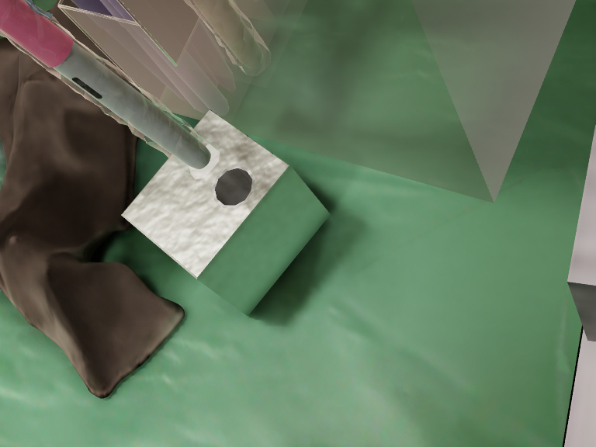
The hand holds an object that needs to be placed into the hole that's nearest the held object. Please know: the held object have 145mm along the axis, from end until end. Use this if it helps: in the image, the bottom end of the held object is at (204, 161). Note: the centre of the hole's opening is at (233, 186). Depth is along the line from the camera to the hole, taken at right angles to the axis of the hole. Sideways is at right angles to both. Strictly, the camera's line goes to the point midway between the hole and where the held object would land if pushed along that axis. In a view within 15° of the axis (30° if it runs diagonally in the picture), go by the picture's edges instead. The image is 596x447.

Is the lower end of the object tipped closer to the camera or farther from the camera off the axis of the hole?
closer
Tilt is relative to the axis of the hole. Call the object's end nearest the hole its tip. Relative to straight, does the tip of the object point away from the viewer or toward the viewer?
toward
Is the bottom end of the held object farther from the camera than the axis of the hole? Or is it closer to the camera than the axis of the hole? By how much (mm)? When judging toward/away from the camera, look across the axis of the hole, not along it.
farther, 2.8 mm
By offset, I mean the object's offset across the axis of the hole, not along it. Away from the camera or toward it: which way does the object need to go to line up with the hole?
toward
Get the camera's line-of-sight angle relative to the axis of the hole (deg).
34°
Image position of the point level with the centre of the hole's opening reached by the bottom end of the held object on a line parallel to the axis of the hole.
(228, 185)
